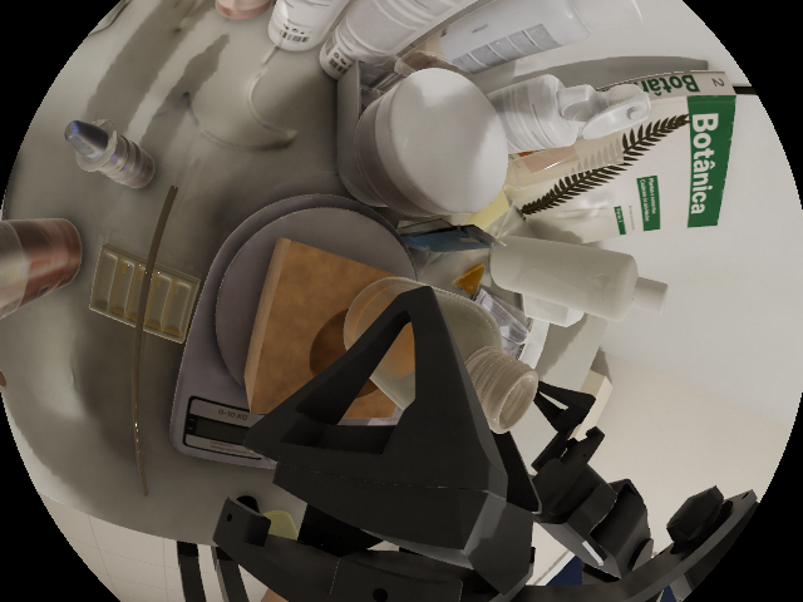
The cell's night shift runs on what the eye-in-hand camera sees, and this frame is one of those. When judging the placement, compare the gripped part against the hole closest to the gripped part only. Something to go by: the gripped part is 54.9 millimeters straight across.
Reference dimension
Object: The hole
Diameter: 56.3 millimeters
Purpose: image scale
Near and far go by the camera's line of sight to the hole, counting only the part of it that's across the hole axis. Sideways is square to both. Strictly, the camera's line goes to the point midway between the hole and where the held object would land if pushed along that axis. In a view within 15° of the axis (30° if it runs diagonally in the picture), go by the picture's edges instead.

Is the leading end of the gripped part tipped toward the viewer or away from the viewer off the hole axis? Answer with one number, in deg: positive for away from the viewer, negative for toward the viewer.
-1
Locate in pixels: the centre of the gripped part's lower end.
(387, 324)
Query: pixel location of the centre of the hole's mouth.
(359, 355)
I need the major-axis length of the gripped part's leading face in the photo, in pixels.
96 px
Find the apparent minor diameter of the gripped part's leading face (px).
78 px
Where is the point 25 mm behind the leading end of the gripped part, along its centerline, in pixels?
(414, 341)
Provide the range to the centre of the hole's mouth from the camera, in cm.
15.7 cm
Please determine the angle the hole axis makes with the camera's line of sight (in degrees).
35°
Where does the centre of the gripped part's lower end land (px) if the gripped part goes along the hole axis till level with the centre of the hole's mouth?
(385, 323)
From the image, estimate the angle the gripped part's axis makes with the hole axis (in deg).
1°
